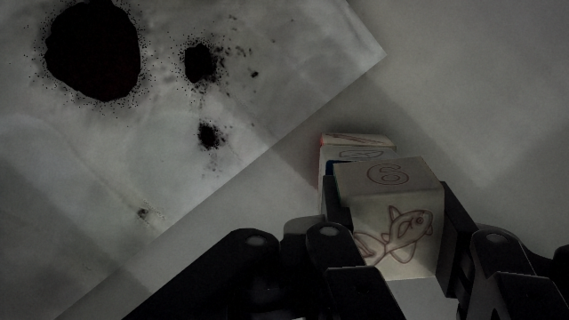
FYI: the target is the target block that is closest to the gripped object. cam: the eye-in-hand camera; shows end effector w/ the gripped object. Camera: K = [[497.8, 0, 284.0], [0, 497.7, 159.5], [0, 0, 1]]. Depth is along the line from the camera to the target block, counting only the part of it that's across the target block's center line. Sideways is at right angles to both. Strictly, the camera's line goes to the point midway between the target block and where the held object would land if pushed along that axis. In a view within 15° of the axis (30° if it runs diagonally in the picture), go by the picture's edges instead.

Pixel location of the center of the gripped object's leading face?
(377, 198)

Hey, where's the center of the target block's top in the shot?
(365, 201)

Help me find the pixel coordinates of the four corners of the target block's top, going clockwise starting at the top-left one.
(325, 159), (411, 163), (403, 242), (320, 238)

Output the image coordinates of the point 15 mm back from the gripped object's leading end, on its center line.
(385, 216)

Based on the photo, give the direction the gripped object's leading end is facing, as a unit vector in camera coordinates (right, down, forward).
[0.01, -0.33, 0.94]

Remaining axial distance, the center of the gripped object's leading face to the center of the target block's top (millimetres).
1.8 mm

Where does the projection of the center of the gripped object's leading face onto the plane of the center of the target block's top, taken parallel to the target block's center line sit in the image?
(376, 197)

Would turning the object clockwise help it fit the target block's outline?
Yes.

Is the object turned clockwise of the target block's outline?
No.

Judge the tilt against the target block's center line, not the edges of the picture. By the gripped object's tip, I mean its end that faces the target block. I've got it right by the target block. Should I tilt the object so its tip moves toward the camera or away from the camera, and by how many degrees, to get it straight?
Tip away from the camera, 6°

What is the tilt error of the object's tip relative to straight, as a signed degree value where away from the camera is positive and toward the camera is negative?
-6°

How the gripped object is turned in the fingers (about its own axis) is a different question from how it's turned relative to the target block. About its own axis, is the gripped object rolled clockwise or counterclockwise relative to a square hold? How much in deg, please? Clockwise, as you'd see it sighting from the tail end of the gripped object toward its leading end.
8° counterclockwise

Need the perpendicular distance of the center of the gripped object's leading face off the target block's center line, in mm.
4.4
